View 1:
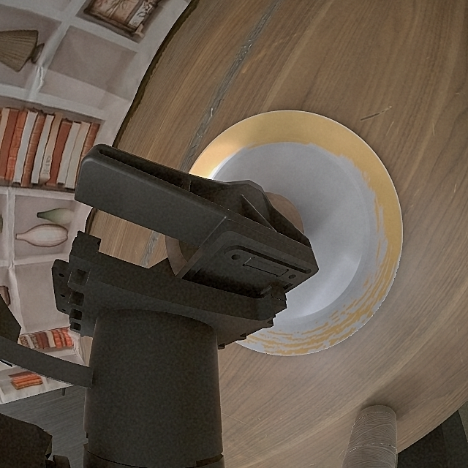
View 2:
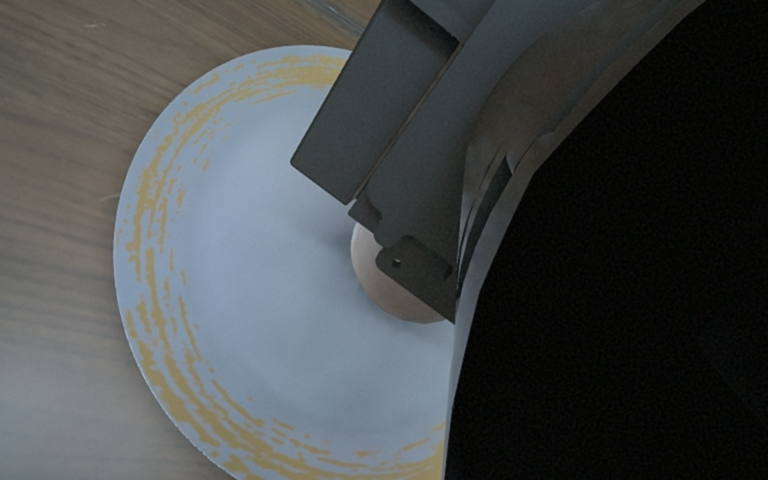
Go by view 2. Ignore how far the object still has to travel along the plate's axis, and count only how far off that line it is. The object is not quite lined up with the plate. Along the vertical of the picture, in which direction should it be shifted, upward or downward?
Upward

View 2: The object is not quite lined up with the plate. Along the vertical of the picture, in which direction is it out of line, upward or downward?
Downward

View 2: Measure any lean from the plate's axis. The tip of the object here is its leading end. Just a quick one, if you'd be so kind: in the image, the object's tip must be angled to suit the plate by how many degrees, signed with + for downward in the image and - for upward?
-11.3°

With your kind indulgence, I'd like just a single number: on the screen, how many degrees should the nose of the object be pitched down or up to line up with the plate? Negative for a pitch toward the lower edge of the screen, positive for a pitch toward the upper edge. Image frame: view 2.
+11.3°

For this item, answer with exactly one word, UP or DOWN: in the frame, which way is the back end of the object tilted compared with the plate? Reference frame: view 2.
UP

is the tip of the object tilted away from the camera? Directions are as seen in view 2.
yes

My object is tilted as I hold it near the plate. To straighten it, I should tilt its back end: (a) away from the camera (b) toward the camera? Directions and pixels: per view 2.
a

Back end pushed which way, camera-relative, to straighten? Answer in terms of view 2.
Away from the camera.
